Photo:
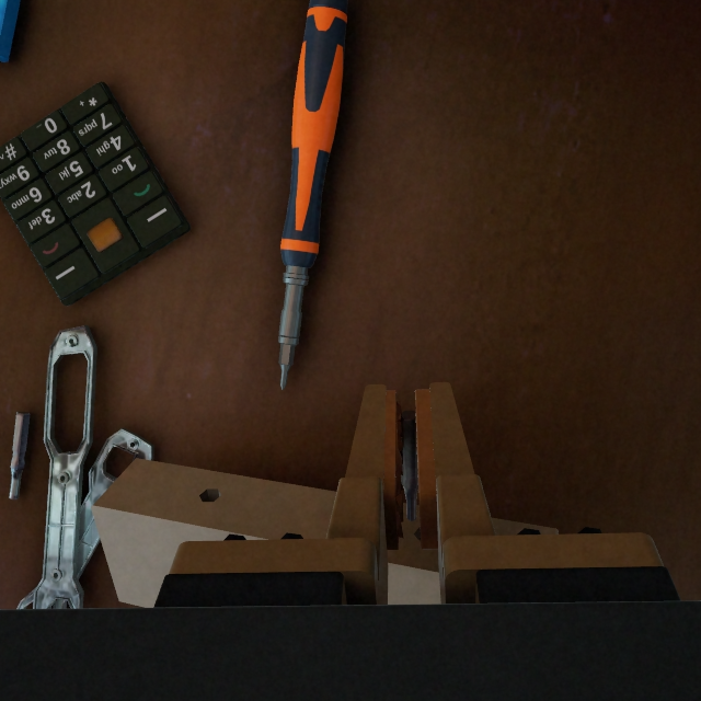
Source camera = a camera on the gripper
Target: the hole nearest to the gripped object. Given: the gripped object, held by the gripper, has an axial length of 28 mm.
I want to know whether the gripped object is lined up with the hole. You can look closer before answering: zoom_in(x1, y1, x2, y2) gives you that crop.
zoom_in(330, 410, 520, 600)
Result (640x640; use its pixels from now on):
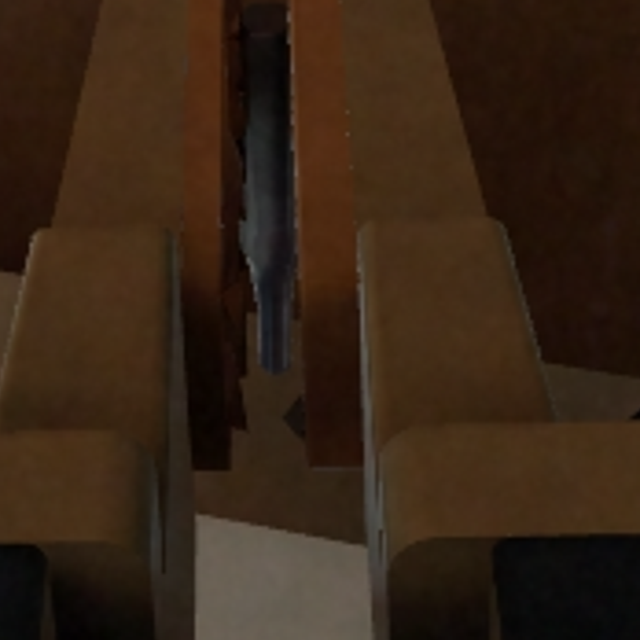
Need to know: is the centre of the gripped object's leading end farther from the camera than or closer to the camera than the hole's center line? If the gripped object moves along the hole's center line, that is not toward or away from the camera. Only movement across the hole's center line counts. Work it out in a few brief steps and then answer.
Leading end at (276, 366), hole at (323, 417)
Gap along the axis ≈ 6.4 mm
Pushed straight in, it lands at (278, 437)
Its miss has a component of 19.7 px closer to the camera
Scale that way ≈ 10.26 px/mm
Offset = 19.7 / 10.26 = 1.9 mm
Answer: Closer
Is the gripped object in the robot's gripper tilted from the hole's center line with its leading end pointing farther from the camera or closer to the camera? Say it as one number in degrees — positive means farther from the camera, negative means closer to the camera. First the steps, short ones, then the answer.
Leading end at (276, 366)
20 mm back along its center line: (269, 122)
If it were straight, that would be at (267, 125)
The difference has a component of 2.1 px farther from the camera
At about 9.48 px/mm, that's 2.1 / 9.48 = 0.2 mm
Its back end leans asin(0.2 / 20) = 1° that way, so its leading end points closer to the camera
Answer: -1
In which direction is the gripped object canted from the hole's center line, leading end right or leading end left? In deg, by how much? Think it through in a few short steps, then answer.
Leading end at (276, 366)
20 mm back along its center line: (269, 122)
If it were straight, that would be at (267, 125)
The difference has a component of 2.4 px right
At about 15.85 px/mm, that's 2.4 / 15.85 = 0.2 mm
Its back end leans asin(0.2 / 20) = 1° that way, so its leading end points left
Answer: Left, 1°
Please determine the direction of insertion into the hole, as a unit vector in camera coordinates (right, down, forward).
[0.07, 0.87, 0.49]
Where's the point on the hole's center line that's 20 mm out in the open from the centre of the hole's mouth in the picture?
(317, 185)
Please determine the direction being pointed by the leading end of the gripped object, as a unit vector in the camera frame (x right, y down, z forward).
[0.06, 0.88, 0.48]
